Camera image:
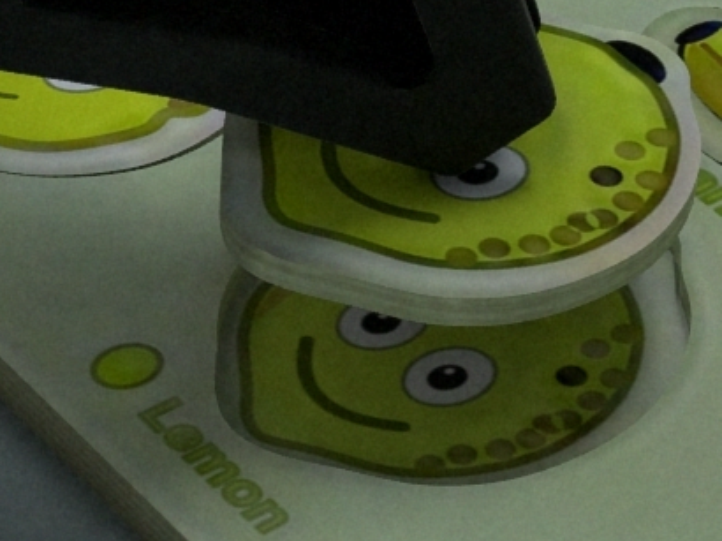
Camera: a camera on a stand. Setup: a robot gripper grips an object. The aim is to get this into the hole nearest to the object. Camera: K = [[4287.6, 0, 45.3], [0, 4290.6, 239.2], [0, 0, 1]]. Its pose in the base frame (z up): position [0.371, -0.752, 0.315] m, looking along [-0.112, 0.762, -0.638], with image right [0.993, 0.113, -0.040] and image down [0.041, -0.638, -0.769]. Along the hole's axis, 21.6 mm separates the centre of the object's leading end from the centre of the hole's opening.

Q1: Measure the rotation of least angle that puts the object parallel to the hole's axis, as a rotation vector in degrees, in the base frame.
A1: [0, -4, 0]
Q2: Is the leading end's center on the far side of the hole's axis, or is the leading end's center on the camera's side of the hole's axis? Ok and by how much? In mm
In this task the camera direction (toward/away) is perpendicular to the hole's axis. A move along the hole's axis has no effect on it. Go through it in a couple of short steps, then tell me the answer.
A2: Leading end at [456, 168], hole at [451, 323]
Gap along the axis ≈ 21.6 mm
Pushed straight in, it lands at [452, 322]
Its miss has a component of 0.9 px away from the camera
Scale that way ≈ 5.97 px/mm
Offset = 0.9 / 5.97 = 0.2 mm
Answer: far side, 0.2 mm
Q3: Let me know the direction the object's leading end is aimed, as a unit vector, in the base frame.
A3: [-0.06, -0.01, -1.00]
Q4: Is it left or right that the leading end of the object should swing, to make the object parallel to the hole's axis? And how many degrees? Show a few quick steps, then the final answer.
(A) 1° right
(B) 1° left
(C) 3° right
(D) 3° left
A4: Leading end at [456, 168]
10 mm back along its center line: [464, 94]
If it were straight, that would be at [458, 94]
The difference has a component of 5.9 px right
At about 9.58 px/mm, that's 5.9 / 9.58 = 0.6 mm
Its top leans asin(0.6 / 10) = 3° that way, so its leading end points left
Answer: C
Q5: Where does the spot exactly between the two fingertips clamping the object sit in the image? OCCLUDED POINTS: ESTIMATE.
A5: [498, 98]
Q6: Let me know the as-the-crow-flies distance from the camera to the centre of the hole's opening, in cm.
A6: 47.2 cm
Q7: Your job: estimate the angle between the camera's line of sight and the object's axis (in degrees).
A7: 52°
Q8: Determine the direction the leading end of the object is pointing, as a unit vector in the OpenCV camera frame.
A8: [-0.02, 0.77, 0.64]
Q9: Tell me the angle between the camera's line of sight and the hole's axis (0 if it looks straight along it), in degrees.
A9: 49°
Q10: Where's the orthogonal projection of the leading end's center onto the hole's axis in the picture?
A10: [456, 169]
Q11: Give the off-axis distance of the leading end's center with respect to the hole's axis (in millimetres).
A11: 0.2 mm
